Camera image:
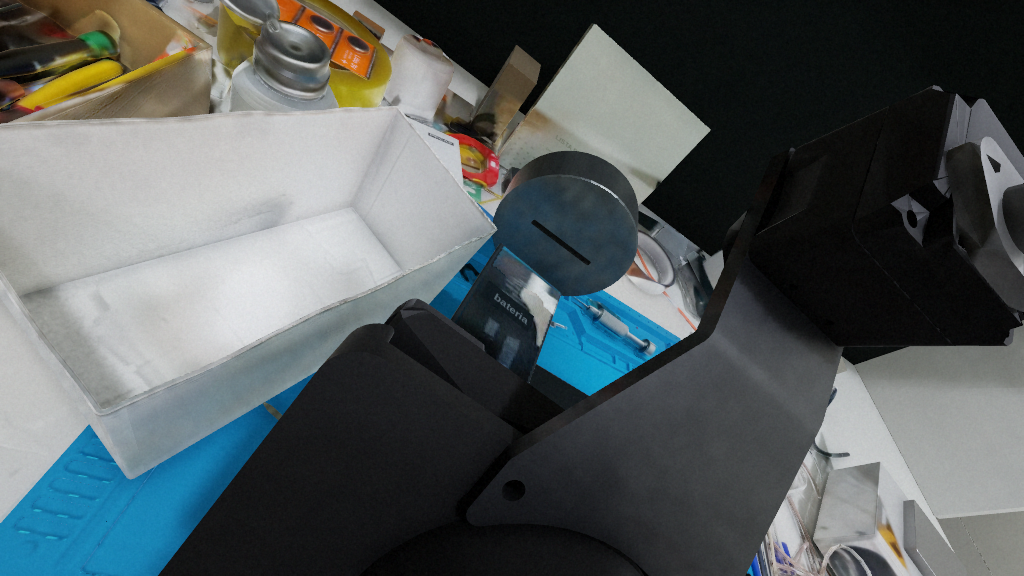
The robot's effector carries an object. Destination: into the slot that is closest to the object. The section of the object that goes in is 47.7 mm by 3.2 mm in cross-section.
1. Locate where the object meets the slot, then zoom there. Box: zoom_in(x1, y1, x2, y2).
zoom_in(410, 150, 690, 430)
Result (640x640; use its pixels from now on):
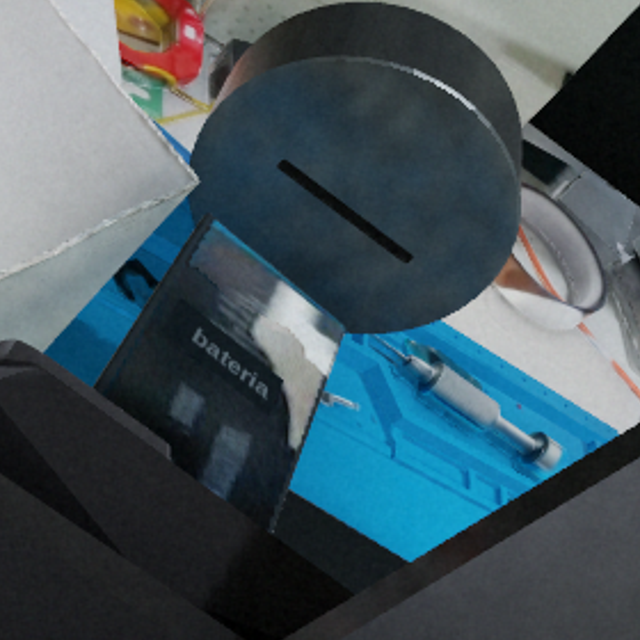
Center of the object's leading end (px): (276,272)
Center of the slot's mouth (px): (346,212)
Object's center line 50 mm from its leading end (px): (211,404)
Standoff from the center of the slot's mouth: 34.4 mm
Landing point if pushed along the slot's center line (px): (301,196)

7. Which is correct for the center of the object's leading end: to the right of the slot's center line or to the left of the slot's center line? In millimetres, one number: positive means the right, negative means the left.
-13.7

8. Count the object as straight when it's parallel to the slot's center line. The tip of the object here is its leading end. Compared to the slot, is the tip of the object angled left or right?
Right.

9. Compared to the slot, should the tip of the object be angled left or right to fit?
Left.

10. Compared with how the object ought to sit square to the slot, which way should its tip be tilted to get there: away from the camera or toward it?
Toward it

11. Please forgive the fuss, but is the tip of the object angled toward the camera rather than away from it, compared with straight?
No
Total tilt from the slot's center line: 5°
